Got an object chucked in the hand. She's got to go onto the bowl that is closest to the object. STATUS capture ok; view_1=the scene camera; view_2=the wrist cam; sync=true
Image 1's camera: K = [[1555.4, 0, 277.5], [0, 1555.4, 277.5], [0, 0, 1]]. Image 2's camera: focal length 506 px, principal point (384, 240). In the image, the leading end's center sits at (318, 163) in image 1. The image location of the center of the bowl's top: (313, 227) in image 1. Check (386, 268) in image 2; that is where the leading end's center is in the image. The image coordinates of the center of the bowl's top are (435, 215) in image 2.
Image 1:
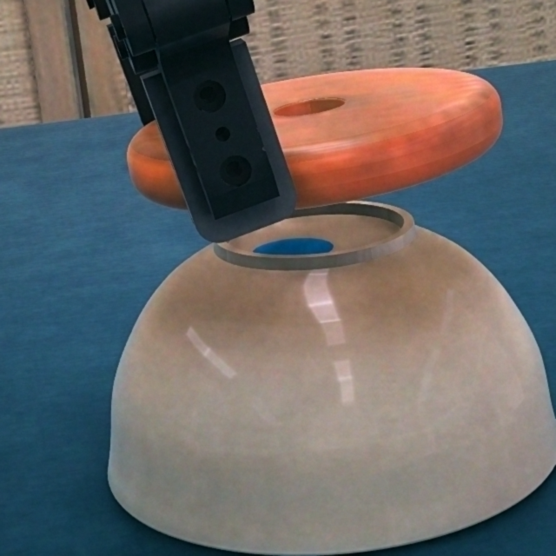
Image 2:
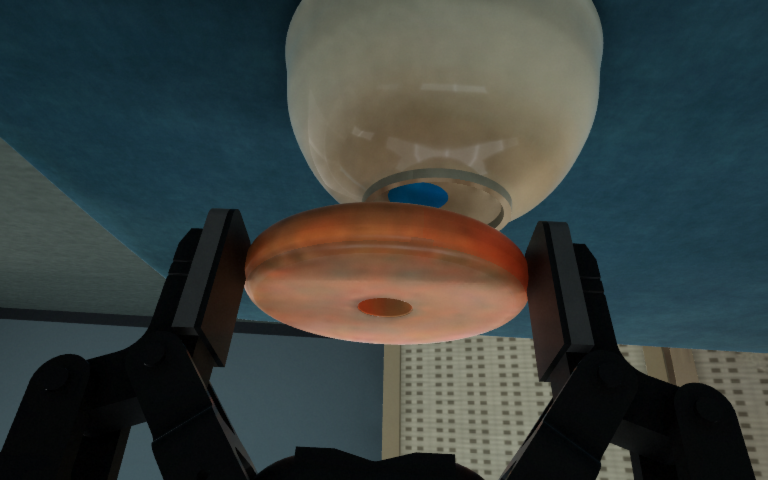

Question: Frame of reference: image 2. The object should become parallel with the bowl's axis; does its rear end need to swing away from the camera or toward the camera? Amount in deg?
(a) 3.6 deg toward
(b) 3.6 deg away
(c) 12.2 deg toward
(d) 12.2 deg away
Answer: b
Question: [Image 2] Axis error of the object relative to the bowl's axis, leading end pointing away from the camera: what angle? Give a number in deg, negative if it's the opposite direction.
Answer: 3.6
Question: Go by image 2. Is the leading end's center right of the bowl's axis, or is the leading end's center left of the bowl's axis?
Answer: Left
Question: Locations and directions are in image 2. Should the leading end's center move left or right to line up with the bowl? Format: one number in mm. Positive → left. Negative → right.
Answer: -15.4
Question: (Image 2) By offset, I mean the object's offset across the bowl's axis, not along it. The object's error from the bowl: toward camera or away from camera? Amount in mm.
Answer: Toward camera, 0.9 mm.
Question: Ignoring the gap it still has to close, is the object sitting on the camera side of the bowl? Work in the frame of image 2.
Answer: Yes
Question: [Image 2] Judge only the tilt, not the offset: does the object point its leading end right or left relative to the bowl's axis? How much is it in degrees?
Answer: Left, 1.0 deg
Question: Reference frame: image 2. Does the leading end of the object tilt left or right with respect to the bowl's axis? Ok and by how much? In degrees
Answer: Left, 1.0 deg
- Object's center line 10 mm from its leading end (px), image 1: (311, 122)
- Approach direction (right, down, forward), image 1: [0.09, 0.95, 0.30]
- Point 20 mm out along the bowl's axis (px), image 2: (434, 270)
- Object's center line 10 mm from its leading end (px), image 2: (385, 296)
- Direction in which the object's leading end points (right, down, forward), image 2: [0.04, -0.89, 0.46]
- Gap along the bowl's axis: 20.1 mm
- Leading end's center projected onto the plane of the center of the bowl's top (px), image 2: (390, 212)
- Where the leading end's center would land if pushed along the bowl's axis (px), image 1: (324, 244)
